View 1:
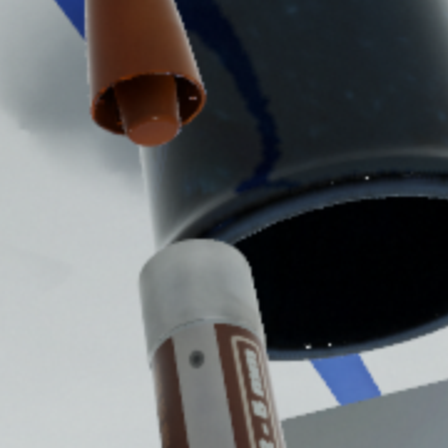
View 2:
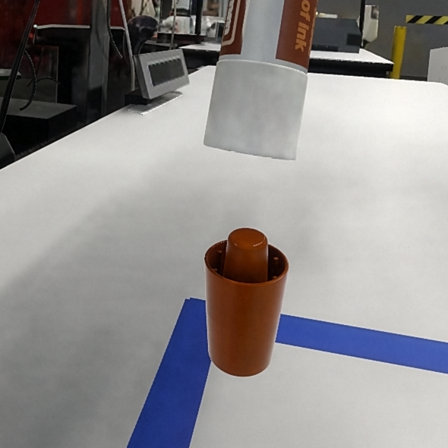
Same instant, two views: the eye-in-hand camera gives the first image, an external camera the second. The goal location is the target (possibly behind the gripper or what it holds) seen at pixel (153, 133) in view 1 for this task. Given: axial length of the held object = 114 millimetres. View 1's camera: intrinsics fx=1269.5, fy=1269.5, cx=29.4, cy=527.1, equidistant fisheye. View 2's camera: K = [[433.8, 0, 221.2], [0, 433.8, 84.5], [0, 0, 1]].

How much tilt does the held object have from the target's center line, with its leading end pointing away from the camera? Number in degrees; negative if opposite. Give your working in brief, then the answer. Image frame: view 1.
If it were straight, the held object would be seen about 64° from end-on
It's seen about 48° from end-on
Its tail end leans 64 - 48 = 16° nearer to the camera, so its leading end points further from the camera
Answer: 16

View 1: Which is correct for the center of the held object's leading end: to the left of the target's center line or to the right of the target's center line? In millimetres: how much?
Right, 2.1 mm

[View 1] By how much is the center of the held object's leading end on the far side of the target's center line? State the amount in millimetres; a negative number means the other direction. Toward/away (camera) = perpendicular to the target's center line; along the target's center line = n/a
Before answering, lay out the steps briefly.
View 1: leading end at (194, 277), target at (153, 133)
View 2: leading end at (248, 152), target at (247, 235)
Let g be the gap along the axis, d the offset away from view 1's camera, and s the offset to the right in view 1
s ≈ 2.1 mm
In view 1 it looks 23.4 mm out along the axis: 0.84 g + 0.54 d = 23.4
In view 2 it looks 14.9 mm out along the axis: 0.88 g - 0.44 d - 0.15 s = 14.9
Solving: g = 21.9 mm, d = 9.2 mm
Answer: 9.2
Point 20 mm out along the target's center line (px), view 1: (173, 242)
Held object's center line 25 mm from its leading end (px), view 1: (215, 403)
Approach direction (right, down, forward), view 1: [-0.11, -0.96, 0.28]
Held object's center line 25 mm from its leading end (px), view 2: (268, 26)
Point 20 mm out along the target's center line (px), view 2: (254, 148)
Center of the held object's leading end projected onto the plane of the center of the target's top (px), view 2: (241, 258)
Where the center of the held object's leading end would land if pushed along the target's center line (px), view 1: (172, 161)
